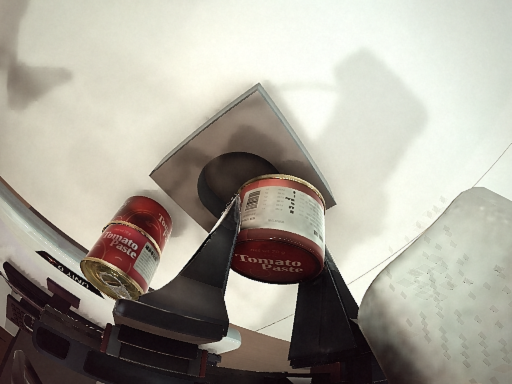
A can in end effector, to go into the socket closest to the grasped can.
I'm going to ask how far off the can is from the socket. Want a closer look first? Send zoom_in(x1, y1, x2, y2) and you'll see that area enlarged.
zoom_in(140, 40, 390, 290)
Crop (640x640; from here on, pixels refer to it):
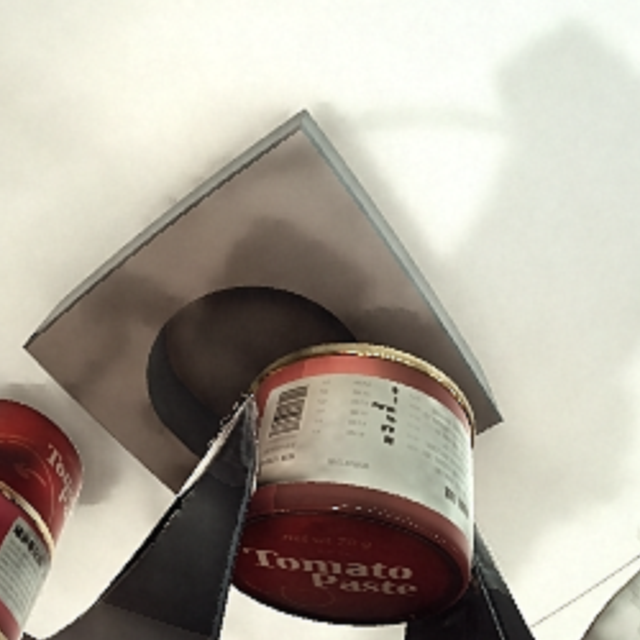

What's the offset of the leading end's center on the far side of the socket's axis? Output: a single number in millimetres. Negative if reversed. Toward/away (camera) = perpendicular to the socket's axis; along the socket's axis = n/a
3.3

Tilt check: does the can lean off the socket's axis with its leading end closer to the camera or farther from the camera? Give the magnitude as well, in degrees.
12.9 degrees closer

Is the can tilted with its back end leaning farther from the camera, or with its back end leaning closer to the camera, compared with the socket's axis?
farther

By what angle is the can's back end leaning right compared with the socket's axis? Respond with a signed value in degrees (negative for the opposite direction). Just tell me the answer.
-7.5

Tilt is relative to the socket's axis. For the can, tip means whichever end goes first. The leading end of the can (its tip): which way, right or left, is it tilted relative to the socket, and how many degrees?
Right, 7.5°
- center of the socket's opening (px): (256, 390)
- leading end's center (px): (358, 429)
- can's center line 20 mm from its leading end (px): (348, 500)
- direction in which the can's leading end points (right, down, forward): [0.17, -0.71, 0.68]
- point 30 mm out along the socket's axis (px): (243, 471)
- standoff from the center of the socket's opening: 9.8 mm
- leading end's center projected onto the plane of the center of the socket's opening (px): (356, 405)
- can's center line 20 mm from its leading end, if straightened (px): (362, 487)
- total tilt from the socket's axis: 14.9 degrees
